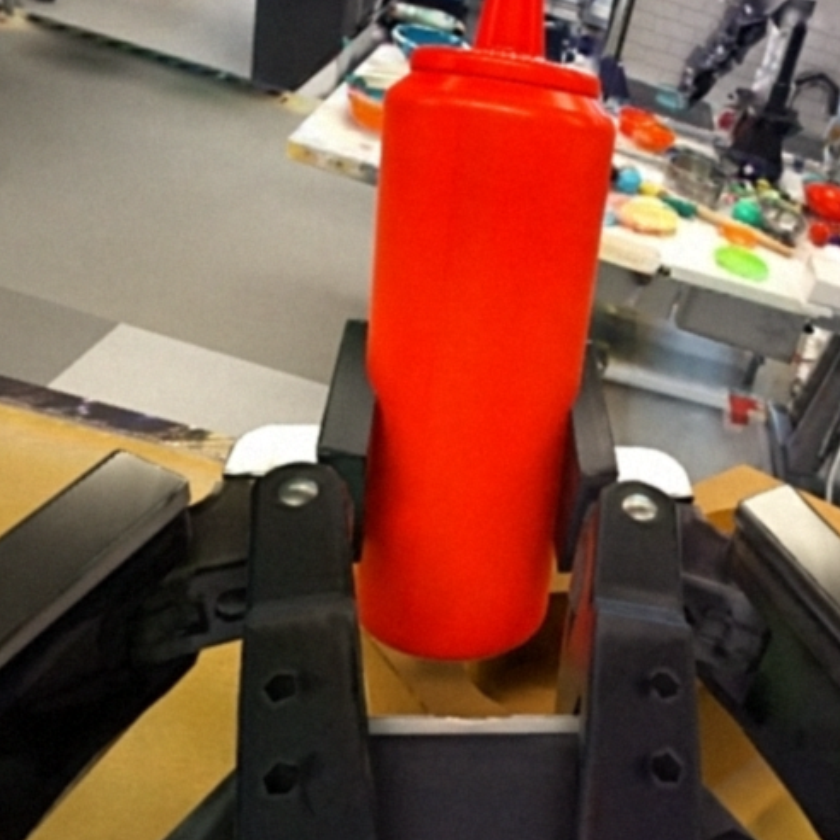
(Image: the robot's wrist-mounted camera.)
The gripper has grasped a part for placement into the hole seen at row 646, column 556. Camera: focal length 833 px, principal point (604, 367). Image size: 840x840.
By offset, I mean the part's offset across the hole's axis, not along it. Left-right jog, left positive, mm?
-18.8 mm
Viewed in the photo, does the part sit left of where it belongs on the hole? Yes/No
Yes
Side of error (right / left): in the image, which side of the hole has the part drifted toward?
Left
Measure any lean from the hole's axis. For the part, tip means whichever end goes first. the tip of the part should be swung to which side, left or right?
right
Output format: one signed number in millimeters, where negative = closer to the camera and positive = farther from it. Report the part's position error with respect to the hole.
-5.5
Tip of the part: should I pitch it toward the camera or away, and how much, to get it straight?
Away, 3°
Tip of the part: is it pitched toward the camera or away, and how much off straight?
Toward, 3°
